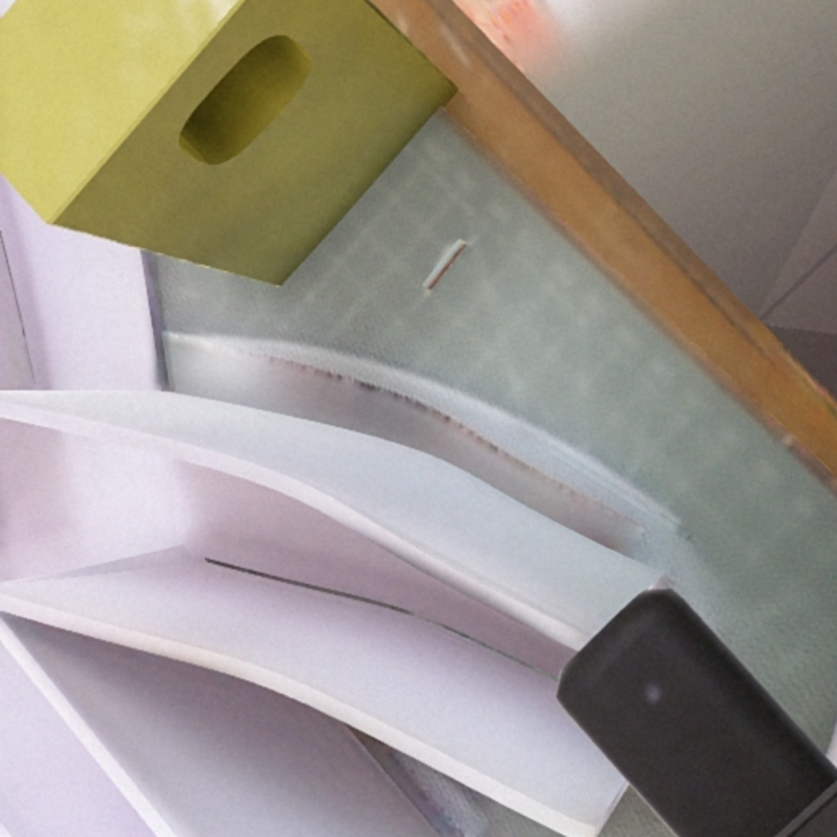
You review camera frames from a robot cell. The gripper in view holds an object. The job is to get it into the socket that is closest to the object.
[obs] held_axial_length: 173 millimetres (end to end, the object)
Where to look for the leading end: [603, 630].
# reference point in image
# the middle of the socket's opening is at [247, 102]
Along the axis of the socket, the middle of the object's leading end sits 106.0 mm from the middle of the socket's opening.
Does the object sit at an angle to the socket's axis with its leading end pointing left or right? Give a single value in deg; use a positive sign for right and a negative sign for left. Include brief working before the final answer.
Leading end at [603, 630]
30 mm back along its center line: [742, 785]
If it were straight, that would be at [743, 780]
The difference has a component of 2.7 px left
At about 6.91 px/mm, that's 2.7 / 6.91 = 0.4 mm
Its tail end leans asin(0.4 / 30) = 1° that way, so its leading end points right
So: +1
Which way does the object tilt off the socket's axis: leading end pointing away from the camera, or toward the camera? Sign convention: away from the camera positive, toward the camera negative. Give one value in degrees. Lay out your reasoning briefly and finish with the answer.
If it were straight, the object would be seen about 90° from end-on
It's seen about 86° from end-on
Its tail end leans 90 - 86 = 4° toward the camera, so its leading end points away from the camera
So: +4
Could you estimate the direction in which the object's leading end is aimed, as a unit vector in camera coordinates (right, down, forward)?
[-0.68, -0.70, 0.22]
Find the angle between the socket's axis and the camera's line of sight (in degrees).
56 degrees
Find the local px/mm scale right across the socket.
5.9
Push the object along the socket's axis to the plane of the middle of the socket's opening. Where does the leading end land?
[168, 163]
